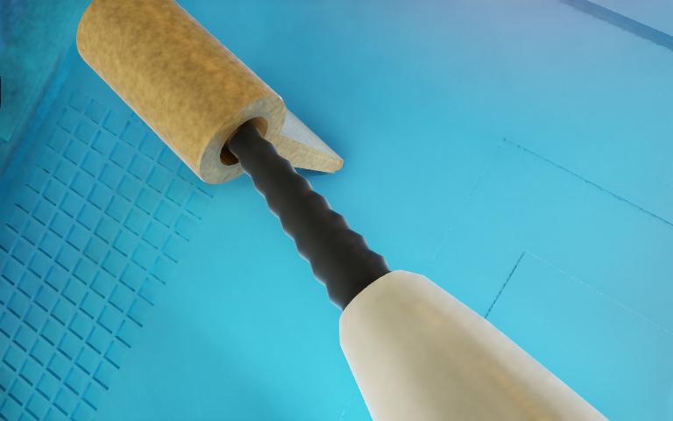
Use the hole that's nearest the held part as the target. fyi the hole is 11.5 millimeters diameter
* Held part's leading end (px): (243, 139)
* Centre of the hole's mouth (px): (244, 141)
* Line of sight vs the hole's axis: 63.4 deg
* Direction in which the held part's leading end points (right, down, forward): [-0.59, -0.70, 0.40]
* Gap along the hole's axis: 1.1 mm
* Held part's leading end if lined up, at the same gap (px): (248, 145)
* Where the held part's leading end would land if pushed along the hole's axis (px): (239, 135)
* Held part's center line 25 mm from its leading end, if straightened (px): (339, 232)

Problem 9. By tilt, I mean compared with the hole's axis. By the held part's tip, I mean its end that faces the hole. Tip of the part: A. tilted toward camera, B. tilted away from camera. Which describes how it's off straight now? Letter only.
B

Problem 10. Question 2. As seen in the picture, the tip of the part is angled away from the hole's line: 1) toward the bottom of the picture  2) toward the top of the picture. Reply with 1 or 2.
2

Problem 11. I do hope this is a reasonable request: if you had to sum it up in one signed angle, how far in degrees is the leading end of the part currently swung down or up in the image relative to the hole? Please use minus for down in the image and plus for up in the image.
+5.9°

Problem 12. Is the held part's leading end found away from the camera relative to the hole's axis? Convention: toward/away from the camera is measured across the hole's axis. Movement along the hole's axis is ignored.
No

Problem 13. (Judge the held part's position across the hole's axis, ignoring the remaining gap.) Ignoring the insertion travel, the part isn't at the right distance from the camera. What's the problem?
It's too close to the camera.

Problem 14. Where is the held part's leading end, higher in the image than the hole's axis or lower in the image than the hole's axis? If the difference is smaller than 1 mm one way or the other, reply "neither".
neither
